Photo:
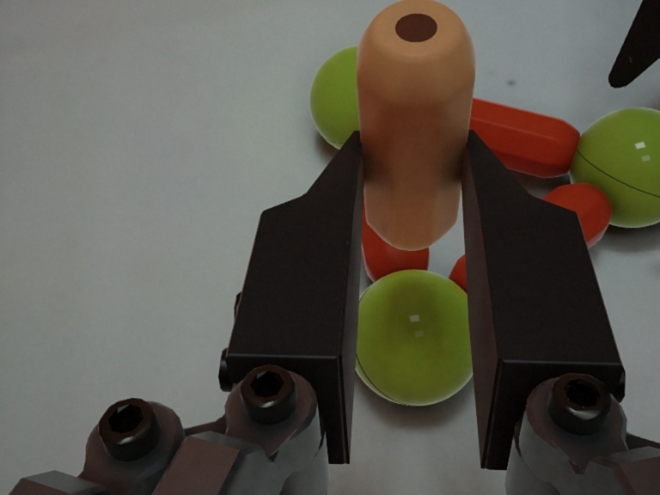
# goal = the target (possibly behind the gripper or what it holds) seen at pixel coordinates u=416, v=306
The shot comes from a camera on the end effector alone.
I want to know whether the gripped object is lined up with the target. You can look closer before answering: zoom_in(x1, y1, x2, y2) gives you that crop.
zoom_in(320, 150, 510, 340)
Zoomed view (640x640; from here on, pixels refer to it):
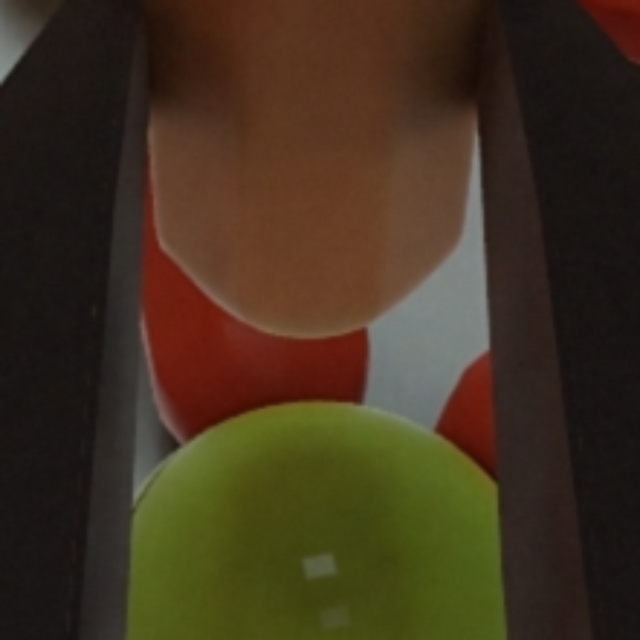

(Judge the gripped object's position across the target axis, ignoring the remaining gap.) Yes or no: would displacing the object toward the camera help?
Yes
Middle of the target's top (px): [326, 524]
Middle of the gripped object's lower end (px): [301, 462]
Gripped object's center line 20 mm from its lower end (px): [304, 309]
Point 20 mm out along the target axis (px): [338, 378]
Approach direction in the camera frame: [0.07, 0.53, 0.85]
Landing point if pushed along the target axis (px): [300, 478]
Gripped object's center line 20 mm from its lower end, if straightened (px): [309, 308]
